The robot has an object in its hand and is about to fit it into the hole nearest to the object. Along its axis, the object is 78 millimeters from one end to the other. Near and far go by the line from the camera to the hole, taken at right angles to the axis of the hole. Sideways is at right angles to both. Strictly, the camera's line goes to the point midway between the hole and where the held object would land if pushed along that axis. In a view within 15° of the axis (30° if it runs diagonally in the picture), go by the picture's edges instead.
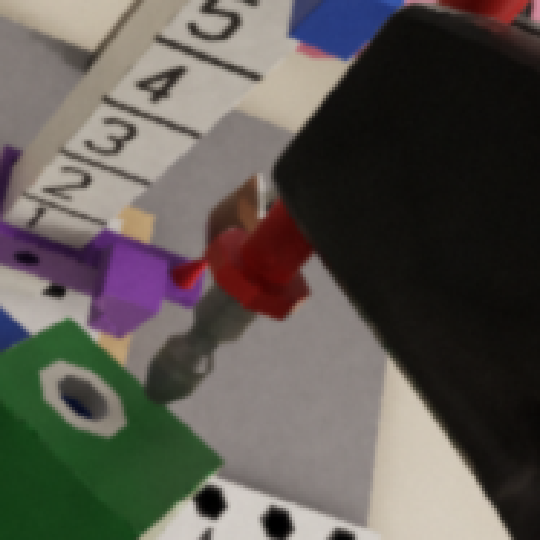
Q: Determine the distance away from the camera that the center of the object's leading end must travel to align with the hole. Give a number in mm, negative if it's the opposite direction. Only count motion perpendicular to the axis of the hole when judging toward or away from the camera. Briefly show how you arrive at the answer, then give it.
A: Leading end at (154, 397), hole at (82, 398)
Gap along the axis ≈ 3.0 mm
Pushed straight in, it lands at (140, 413)
Its miss has a component of 24.4 px away from the camera
Scale that way ≈ 4.64 px/mm
Offset = 24.4 / 4.64 = 5.3 mm
=> -5.3
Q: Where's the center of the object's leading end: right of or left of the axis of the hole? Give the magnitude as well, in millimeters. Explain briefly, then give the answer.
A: Leading end at (154, 397), hole at (82, 398)
Gap along the axis ≈ 3.0 mm
Pushed straight in, it lands at (140, 413)
Its miss has a component of 54.6 px right
Scale that way ≈ 8.68 px/mm
Offset = 54.6 / 8.68 = 6.3 mm
=> 6.3 mm right
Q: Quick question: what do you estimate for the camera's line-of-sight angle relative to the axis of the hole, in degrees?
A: 57
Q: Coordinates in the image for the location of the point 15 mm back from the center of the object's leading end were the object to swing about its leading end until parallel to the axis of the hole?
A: (230, 306)
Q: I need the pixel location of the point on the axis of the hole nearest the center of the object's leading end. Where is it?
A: (96, 381)
